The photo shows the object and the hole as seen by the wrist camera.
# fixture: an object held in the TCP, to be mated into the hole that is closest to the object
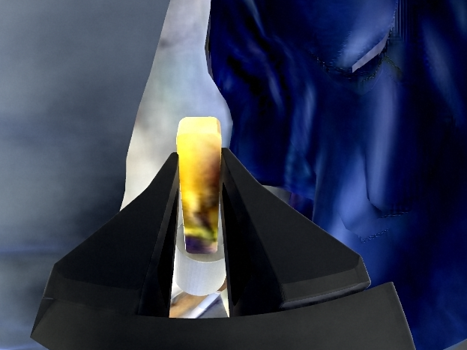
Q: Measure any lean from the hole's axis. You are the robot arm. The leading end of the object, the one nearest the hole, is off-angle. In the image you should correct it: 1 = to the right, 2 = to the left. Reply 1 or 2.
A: 2
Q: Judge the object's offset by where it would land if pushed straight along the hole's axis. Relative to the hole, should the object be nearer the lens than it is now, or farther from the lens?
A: Farther
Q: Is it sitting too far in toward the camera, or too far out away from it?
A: Too far in toward the camera
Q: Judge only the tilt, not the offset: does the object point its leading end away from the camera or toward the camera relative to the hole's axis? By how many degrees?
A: away, 1.1°
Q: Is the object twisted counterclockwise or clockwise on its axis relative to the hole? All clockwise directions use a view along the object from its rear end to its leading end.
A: clockwise
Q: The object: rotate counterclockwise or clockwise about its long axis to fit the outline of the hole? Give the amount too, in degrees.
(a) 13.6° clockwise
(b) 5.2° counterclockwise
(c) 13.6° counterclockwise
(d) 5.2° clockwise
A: c
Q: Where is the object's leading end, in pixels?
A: (201, 245)
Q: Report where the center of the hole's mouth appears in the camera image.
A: (205, 237)
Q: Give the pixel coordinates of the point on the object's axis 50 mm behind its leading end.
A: (200, 187)
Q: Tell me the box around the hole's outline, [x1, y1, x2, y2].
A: [188, 226, 224, 248]
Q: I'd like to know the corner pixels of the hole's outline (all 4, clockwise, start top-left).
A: (188, 229), (217, 226), (224, 244), (192, 248)
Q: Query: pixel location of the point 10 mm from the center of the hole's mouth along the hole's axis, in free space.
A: (207, 227)
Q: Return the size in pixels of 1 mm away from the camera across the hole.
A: 1.2
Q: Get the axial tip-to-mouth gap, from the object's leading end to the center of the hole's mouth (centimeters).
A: 0.5 cm
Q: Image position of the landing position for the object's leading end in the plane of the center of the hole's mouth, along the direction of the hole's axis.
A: (201, 249)
